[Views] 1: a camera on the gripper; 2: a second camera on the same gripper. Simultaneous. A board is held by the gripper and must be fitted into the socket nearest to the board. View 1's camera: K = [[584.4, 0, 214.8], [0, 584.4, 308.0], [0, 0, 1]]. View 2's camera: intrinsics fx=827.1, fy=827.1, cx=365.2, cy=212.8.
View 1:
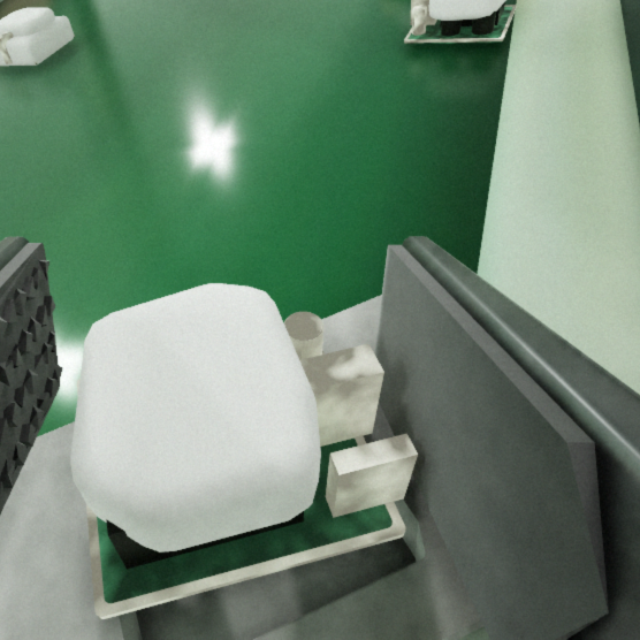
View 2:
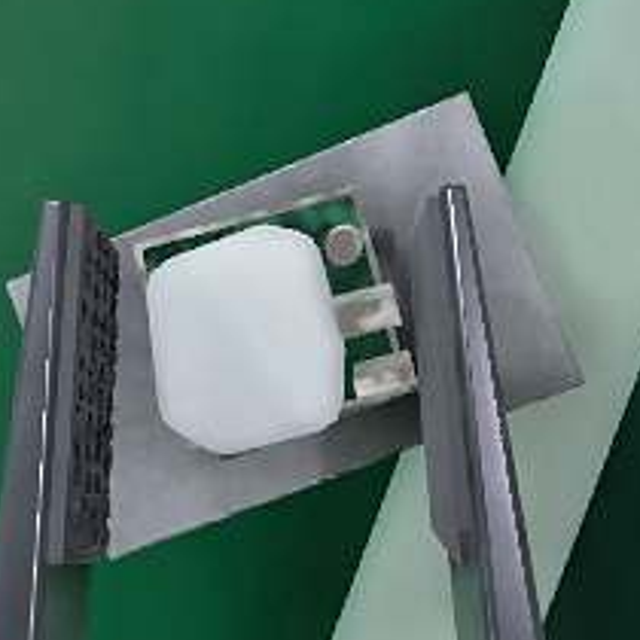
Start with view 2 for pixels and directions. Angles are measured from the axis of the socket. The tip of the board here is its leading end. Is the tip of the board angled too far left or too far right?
Too far left
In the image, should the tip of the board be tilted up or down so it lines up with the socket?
down
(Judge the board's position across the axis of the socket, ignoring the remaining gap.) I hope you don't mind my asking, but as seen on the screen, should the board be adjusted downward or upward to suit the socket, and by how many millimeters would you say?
Downward, 2.9 mm
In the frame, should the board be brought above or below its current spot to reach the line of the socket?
Below
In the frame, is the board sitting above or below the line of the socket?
Above
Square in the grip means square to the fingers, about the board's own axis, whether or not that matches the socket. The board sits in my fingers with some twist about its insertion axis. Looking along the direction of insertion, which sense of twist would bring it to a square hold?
Clockwise
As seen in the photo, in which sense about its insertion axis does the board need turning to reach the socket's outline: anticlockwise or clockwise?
anticlockwise
